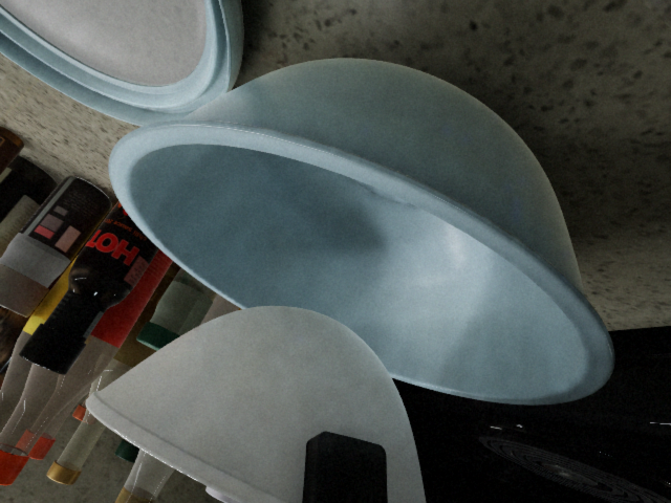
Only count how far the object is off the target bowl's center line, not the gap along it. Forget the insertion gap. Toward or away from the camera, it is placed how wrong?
Too far away from the camera
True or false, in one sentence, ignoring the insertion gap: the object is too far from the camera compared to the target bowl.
True, it is too far from the camera.
